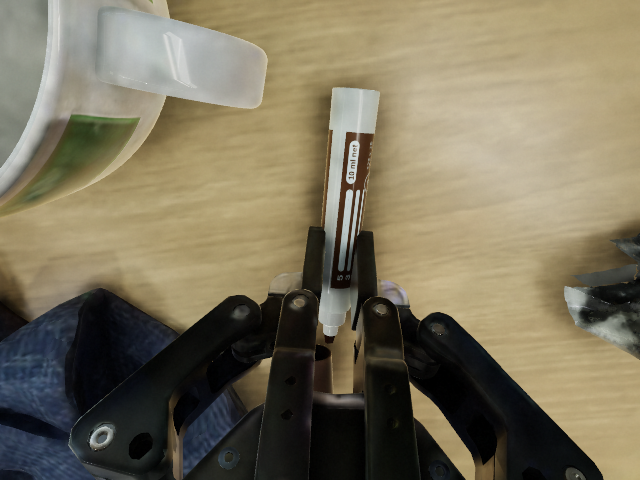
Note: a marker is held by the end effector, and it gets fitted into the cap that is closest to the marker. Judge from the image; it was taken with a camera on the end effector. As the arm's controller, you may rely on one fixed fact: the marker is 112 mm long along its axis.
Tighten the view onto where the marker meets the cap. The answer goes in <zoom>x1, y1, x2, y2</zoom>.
<zoom>290, 280, 410, 400</zoom>
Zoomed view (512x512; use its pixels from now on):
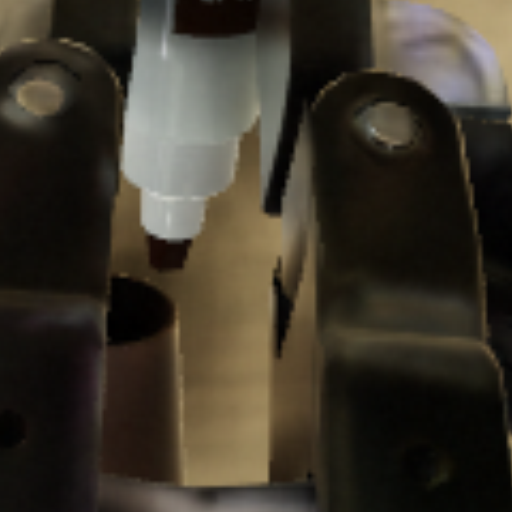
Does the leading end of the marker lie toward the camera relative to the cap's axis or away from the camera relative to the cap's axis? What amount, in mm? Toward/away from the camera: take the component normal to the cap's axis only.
toward, 0.2 mm
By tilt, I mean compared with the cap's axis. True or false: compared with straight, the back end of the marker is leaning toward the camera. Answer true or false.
true
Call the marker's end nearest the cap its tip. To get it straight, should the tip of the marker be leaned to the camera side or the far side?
Lean it 2.5° to the camera side.
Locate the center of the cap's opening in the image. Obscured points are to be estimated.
(108, 309)
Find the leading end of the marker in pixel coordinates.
(168, 274)
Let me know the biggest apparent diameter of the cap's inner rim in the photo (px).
126 px
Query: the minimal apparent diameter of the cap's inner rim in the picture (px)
68 px
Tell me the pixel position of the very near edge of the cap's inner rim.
(106, 344)
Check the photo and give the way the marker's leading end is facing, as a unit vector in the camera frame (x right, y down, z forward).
[-0.09, 0.95, 0.31]
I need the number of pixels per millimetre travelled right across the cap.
9.0
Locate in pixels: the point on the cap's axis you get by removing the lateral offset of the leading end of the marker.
(110, 270)
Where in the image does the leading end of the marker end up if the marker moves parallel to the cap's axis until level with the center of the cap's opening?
(167, 312)
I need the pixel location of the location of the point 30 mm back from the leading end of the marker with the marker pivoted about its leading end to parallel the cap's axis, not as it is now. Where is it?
(179, 21)
